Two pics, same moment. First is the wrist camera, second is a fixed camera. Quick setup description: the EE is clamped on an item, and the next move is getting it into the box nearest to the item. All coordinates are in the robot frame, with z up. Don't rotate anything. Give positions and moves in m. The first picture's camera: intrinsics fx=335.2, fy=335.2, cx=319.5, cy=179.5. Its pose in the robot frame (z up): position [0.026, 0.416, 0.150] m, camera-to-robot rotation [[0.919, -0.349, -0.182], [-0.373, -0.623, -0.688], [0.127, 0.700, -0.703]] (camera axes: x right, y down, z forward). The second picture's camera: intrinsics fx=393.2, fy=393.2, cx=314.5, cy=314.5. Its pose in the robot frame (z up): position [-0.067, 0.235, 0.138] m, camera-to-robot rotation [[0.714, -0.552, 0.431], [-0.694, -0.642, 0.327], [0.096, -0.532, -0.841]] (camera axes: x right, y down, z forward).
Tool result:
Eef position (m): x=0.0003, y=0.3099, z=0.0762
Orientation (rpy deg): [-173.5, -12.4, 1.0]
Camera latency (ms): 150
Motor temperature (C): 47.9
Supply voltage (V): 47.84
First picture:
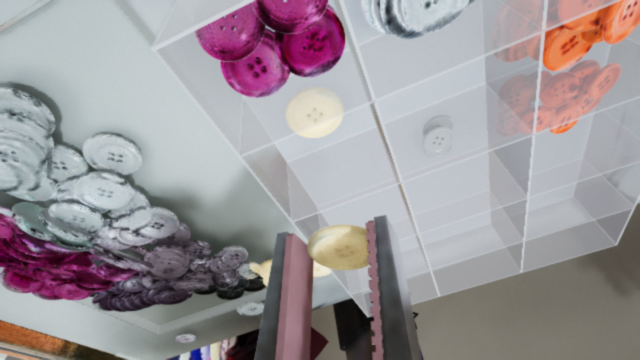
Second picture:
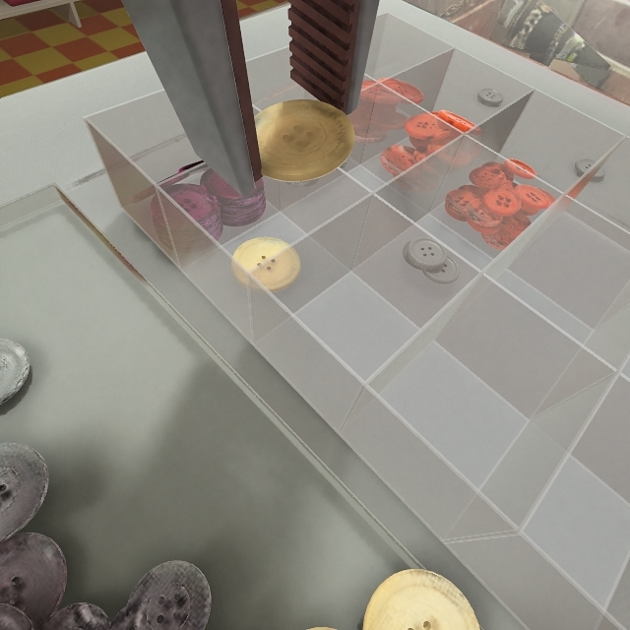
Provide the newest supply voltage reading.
47.84 V

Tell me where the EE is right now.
x=0.0003, y=0.3099, z=0.0762
